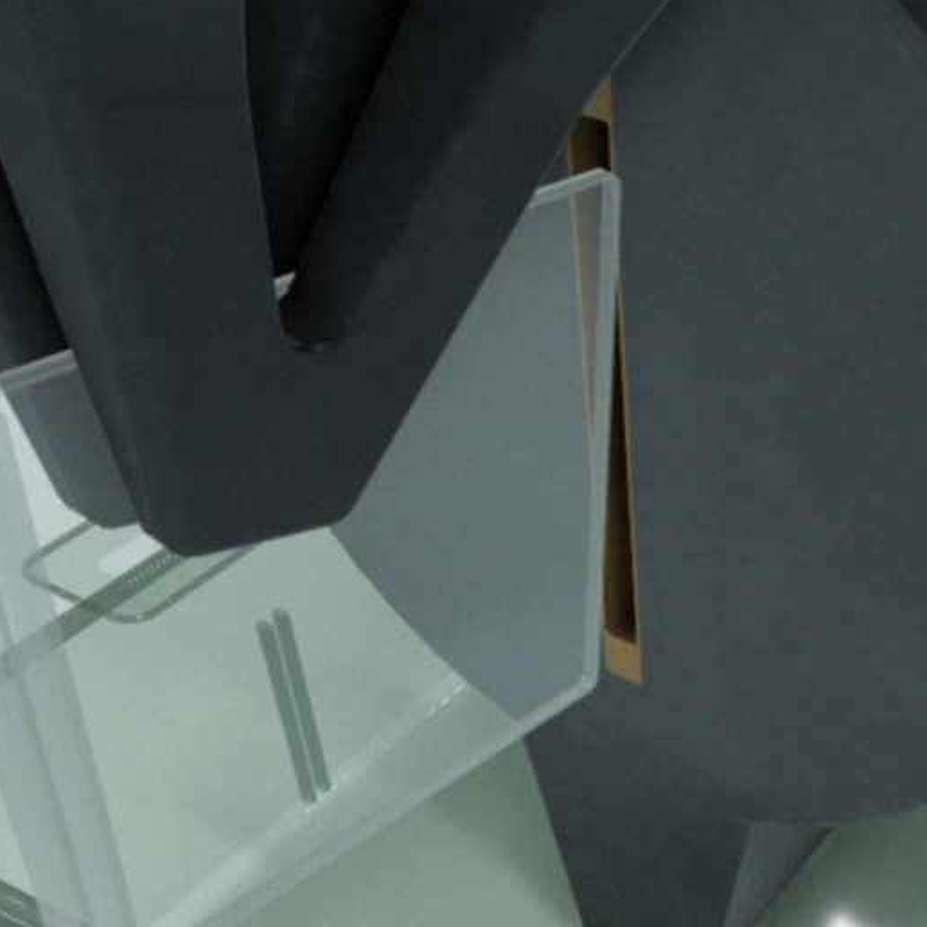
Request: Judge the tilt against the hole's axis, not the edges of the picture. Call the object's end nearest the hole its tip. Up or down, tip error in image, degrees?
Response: Down 8°

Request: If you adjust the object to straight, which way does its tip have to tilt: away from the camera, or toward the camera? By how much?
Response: Away from the camera, 3 degrees

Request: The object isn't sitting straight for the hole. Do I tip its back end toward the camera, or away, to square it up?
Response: Toward

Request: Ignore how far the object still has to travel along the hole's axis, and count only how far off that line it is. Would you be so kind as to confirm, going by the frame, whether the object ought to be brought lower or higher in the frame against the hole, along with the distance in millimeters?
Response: Higher, 3 mm

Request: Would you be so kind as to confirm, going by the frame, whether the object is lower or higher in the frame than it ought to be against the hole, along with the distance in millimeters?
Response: Lower, 3 mm

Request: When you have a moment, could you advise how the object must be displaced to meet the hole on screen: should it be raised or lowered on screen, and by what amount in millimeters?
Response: Raised, 3 mm

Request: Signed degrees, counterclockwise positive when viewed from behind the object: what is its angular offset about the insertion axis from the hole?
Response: -4

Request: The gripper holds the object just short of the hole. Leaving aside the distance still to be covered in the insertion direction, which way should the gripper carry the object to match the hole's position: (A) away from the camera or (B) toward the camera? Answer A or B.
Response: A

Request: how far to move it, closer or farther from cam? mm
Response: farther, 5 mm
